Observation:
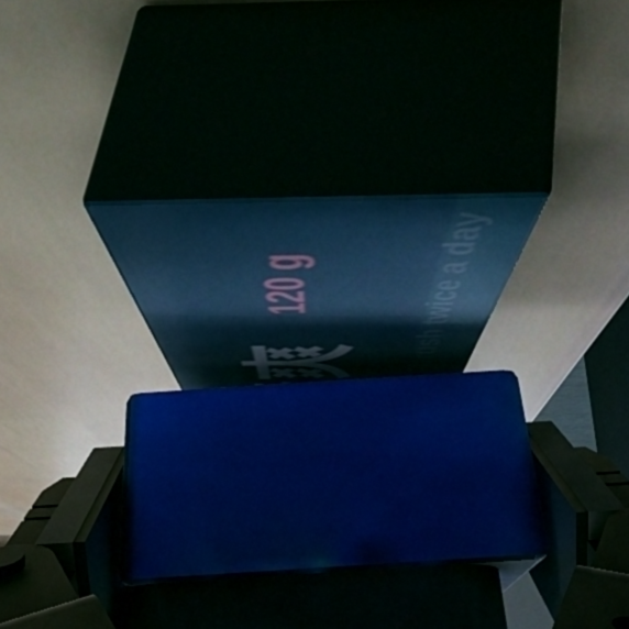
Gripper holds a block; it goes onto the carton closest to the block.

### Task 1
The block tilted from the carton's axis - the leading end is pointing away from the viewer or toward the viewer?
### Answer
Away
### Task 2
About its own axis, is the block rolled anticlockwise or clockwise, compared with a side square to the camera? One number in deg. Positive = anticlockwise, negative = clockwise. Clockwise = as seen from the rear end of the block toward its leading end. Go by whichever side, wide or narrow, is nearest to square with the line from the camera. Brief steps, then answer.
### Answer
Across its leading end, its midline runs from [152, 448] to [487, 427]
Square to the camera, that would run from [152, 448] to [487, 427]
So it's rolled about 0°
So: 0
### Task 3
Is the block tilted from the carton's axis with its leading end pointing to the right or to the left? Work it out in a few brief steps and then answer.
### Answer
Leading end at [320, 438]
30 mm back along its center line: [330, 602]
If it were straight, that would be at [321, 603]
The difference has a component of 8.9 px to the right
At about 5.62 px/mm, that's 8.9 / 5.62 = 1.6 mm
Its rear end leans asin(1.6 / 30) = 3° that way, so its leading end points to the left
So: Left
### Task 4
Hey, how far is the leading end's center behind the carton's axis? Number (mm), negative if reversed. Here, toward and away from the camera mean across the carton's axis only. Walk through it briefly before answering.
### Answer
Leading end at [320, 438], carton at [318, 399]
Gap along the axis ≈ 7.6 mm
Pushed straight on, it lands at [319, 400]
Its miss has a component of 0.4 px away from the viewer
Scale that way ≈ 1.4 px/mm
Offset = 0.4 / 1.4 = 0.3 mm
So: 0.3
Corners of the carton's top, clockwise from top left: [74, 198], [557, 193], [415, 478], [225, 480]
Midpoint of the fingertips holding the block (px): [324, 488]
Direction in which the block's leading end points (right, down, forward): [-0.05, -0.88, 0.47]
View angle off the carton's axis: 74°
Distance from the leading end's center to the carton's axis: 0.3 mm
